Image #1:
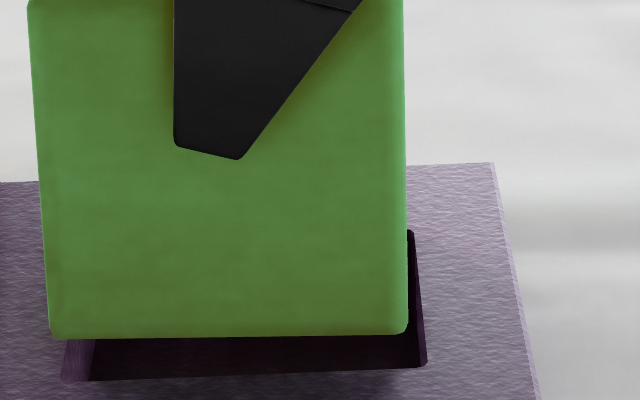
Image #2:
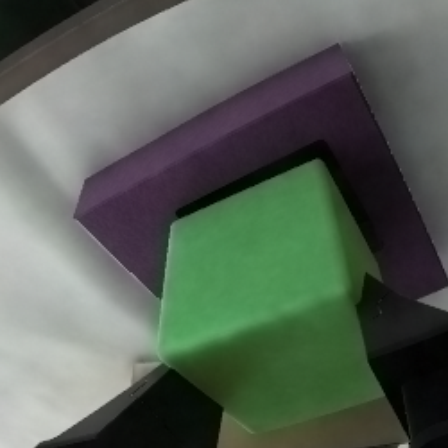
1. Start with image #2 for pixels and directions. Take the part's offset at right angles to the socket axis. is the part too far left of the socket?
yes
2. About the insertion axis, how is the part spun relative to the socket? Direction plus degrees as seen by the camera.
CW 2°
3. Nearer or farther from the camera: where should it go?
nearer
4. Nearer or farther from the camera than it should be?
farther
